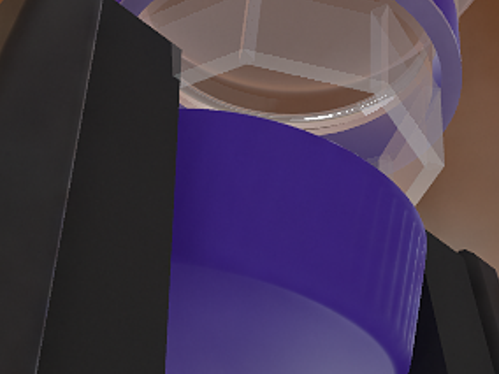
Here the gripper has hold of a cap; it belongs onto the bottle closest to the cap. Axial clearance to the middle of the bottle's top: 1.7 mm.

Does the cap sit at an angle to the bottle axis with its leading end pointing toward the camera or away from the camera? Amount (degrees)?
3° toward
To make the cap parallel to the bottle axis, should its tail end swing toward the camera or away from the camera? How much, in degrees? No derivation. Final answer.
3° toward
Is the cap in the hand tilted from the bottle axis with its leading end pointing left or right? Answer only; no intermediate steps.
right
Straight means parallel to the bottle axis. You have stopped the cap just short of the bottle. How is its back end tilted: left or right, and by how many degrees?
Left, 5°
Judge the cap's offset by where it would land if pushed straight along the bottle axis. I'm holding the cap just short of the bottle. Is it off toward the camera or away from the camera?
It's off away from the camera.
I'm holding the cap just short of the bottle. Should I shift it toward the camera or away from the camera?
I should shift it toward the camera.
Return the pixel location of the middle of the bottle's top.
[269, 169]
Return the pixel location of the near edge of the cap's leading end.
[240, 110]
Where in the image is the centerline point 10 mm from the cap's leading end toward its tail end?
[208, 331]
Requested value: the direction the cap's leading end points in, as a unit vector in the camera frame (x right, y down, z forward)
[0.20, -0.82, 0.54]
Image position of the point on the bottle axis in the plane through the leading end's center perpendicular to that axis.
[267, 186]
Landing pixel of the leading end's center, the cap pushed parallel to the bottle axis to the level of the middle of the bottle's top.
[234, 210]
